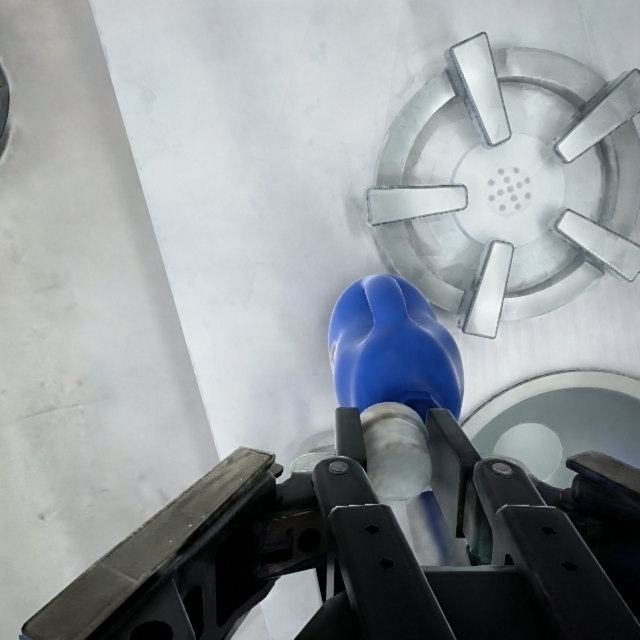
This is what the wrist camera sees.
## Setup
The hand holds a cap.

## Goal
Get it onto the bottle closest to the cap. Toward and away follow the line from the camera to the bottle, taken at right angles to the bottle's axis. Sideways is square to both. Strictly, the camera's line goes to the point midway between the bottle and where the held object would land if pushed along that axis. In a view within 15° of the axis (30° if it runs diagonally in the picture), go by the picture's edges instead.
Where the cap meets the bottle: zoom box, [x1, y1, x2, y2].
[270, 310, 500, 540]
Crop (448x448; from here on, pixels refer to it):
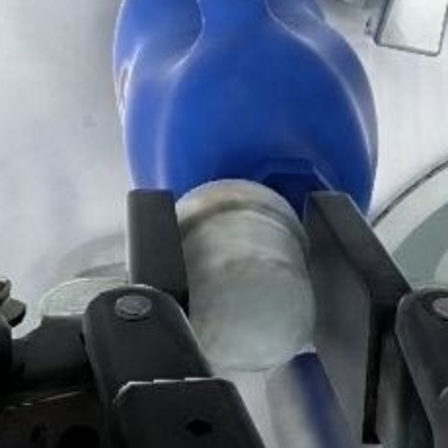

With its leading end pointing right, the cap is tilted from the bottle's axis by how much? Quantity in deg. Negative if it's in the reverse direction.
0

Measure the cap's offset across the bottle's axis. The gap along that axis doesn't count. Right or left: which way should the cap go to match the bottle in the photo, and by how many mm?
Right, 11 mm

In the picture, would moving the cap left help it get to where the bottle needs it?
No
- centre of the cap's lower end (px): (229, 246)
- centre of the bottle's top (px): (289, 225)
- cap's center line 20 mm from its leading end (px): (247, 304)
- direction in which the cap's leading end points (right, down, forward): [-0.01, -0.22, 0.98]
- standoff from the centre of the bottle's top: 2 mm
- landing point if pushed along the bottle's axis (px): (228, 240)
